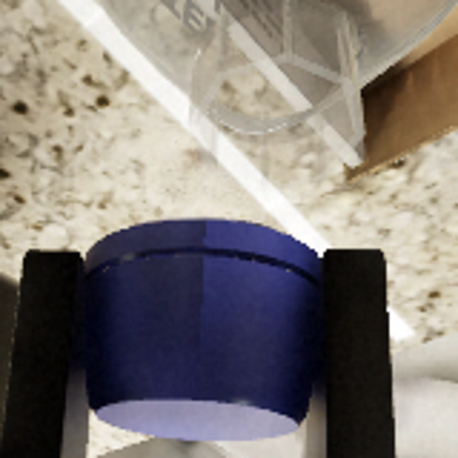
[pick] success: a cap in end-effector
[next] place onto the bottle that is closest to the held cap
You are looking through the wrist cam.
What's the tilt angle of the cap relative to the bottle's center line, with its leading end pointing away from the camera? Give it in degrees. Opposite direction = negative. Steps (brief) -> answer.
If it were straight, the cap would be seen about 48° from end-on
It's seen about 67° from end-on
Its tail end leans 67 - 48 = 19° away from the camera, so its leading end points toward the camera
Answer: -19
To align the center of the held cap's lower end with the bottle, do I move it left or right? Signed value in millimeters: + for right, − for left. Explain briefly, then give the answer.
Leading end at [201, 264], bottle at [275, 129]
Gap along the axis ≈ 25.2 mm
Pushed straight on, it lands at [210, 142]
Its miss has a component of 64.2 px left
Scale that way ≈ 6.69 px/mm
Offset = 64.2 / 6.69 = 9.6 mm
Answer: +9.6
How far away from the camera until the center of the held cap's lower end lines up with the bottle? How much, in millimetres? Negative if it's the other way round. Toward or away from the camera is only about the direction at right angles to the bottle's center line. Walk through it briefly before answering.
Leading end at [201, 264], bottle at [275, 129]
Gap along the axis ≈ 25.2 mm
Pushed straight on, it lands at [210, 142]
Its miss has a component of 12.3 px away from the camera
Scale that way ≈ 5.27 px/mm
Offset = 12.3 / 5.27 = 2.3 mm
Answer: -2.3
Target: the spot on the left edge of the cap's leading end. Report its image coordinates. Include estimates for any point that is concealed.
[85, 261]
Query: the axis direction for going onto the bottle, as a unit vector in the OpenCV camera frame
[0.13, -0.78, 0.61]
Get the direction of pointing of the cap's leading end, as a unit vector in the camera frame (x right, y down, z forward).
[0.09, -0.94, 0.32]
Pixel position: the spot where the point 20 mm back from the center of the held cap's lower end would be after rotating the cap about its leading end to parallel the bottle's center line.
[192, 389]
